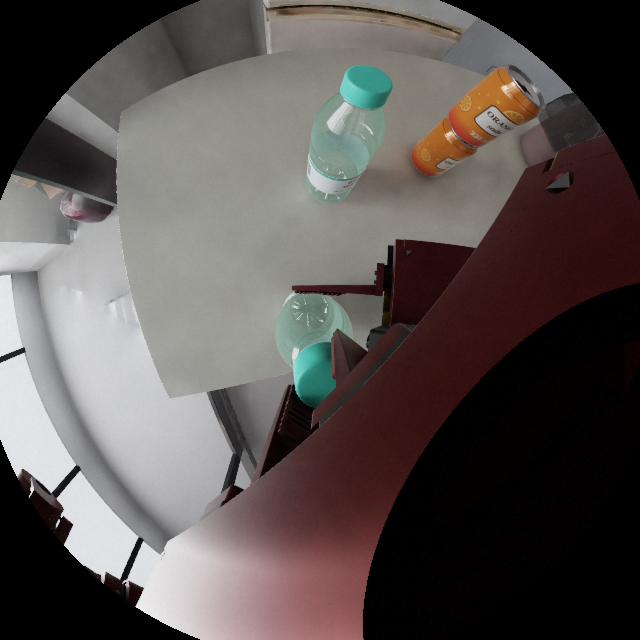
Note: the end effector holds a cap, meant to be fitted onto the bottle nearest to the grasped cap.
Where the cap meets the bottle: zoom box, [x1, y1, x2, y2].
[260, 270, 390, 400]
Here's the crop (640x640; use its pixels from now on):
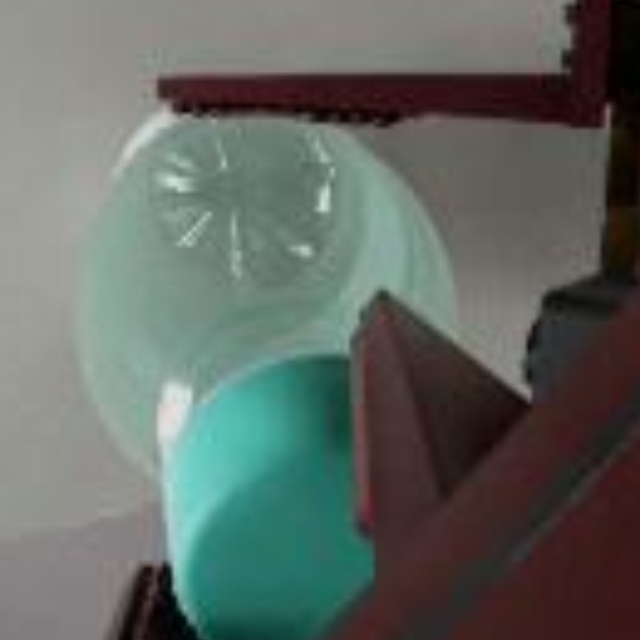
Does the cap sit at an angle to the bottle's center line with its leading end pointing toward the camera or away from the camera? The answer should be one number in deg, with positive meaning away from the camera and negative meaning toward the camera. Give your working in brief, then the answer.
Leading end at (312, 482)
10 mm back along its center line: (325, 534)
If it were straight, that would be at (323, 519)
The difference has a component of 16.3 px away from the camera
At about 8.56 px/mm, that's 16.3 / 8.56 = 1.9 mm
Its rear end leans asin(1.9 / 10) = 11° that way, so its leading end points toward the camera
Answer: -11
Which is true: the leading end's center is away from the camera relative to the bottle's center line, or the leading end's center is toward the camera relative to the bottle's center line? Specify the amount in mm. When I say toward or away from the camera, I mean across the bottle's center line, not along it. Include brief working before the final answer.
Leading end at (312, 482), bottle at (297, 431)
Gap along the axis ≈ 11.6 mm
Pushed straight on, it lands at (302, 446)
Its miss has a component of 15.9 px away from the camera
Scale that way ≈ 7.67 px/mm
Offset = 15.9 / 7.67 = 2.1 mm
Answer: 2.1 mm away
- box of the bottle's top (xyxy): [158, 296, 433, 555]
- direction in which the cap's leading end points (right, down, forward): [-0.12, -0.37, 0.92]
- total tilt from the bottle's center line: 11°
